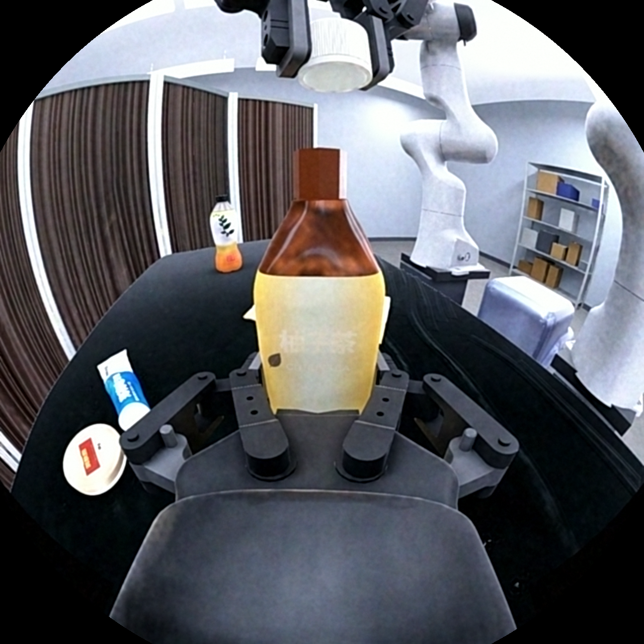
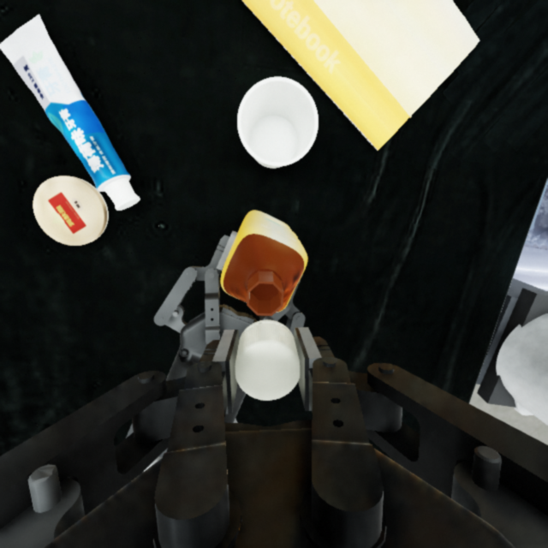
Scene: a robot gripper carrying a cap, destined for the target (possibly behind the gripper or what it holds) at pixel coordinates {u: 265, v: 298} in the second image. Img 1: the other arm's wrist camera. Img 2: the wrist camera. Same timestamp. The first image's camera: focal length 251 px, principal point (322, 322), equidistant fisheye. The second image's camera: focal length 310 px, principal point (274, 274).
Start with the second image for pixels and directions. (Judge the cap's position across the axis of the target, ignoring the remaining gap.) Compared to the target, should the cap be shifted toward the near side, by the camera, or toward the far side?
Toward the near side, 13.8 mm.
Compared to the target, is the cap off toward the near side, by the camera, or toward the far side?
Toward the far side, 13.8 mm.
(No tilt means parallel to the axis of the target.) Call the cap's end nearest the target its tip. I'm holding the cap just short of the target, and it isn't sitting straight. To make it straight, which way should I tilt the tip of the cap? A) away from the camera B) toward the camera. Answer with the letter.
B
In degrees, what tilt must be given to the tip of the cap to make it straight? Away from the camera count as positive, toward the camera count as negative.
-5°
